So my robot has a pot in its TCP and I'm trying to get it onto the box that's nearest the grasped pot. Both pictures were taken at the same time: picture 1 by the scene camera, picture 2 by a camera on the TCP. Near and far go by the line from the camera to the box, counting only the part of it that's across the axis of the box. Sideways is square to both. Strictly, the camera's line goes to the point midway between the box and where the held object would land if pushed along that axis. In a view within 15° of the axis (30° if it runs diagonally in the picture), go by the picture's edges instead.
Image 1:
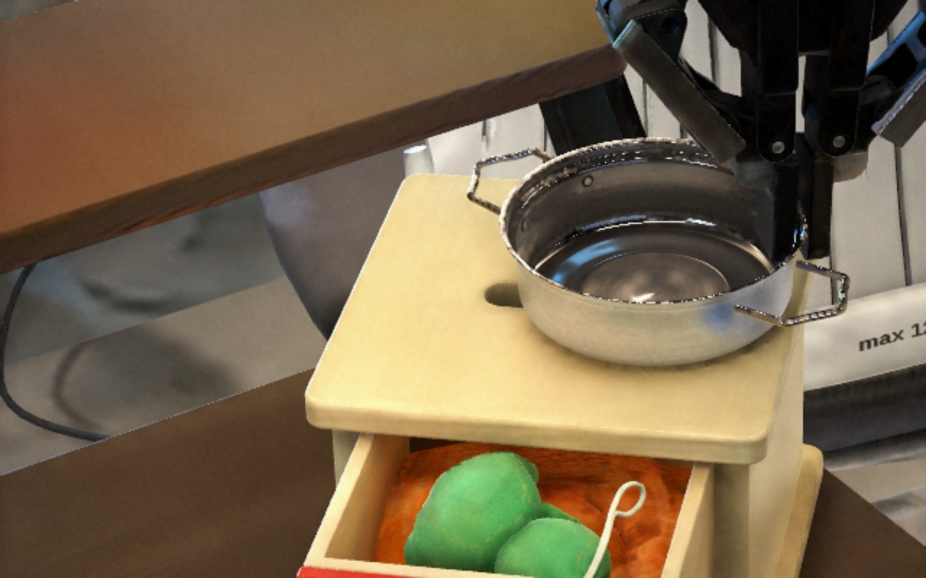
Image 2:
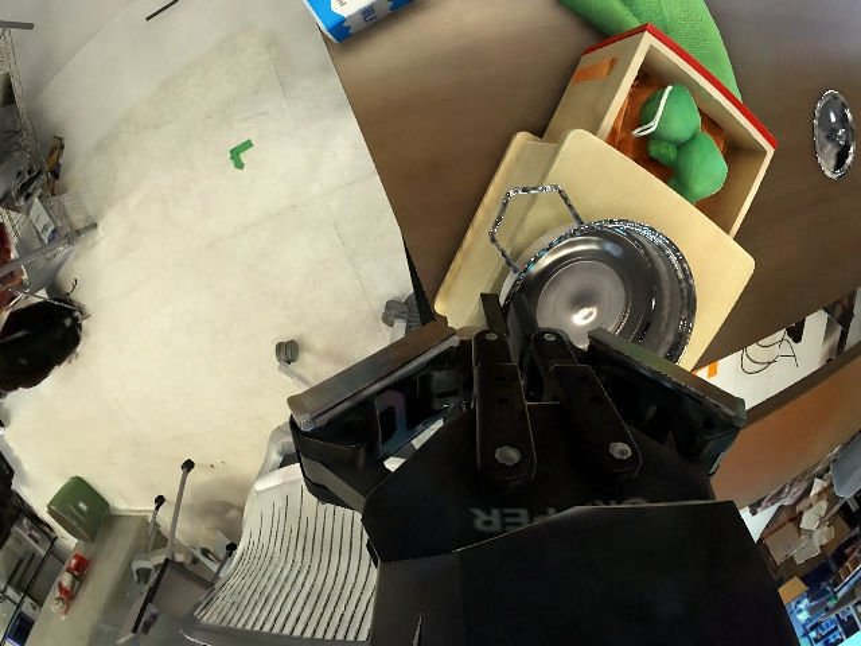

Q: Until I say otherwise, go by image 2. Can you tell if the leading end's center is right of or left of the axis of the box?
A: Left
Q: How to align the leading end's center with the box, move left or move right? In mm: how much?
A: Right, 9.1 mm
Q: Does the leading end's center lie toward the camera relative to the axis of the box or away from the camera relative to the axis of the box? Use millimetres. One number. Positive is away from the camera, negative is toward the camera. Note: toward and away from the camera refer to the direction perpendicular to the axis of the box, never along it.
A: -25.5
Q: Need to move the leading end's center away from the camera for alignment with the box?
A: Yes
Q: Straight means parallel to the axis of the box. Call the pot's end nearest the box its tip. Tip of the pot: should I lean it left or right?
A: Right.
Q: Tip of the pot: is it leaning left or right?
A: Left.
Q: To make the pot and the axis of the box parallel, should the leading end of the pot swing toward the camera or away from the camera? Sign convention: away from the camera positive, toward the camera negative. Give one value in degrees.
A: -1.4
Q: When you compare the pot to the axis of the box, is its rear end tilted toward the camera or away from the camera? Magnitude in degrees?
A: Toward, 1.4 deg
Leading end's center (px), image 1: (655, 295)
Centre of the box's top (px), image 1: (573, 296)
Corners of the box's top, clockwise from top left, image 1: (406, 170), (827, 200), (764, 439), (299, 399)
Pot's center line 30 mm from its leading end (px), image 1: (654, 218)
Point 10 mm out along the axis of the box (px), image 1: (573, 270)
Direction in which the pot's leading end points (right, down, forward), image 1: [0.04, 0.83, 0.55]
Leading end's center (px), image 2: (582, 307)
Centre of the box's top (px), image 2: (618, 323)
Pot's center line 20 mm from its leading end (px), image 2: (597, 323)
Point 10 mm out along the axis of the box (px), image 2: (626, 331)
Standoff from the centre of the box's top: 2.7 mm
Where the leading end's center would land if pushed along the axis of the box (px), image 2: (580, 304)
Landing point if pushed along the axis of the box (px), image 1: (655, 302)
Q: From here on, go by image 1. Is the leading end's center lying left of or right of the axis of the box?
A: Right
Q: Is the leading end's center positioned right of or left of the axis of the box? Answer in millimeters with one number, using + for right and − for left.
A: +26.6
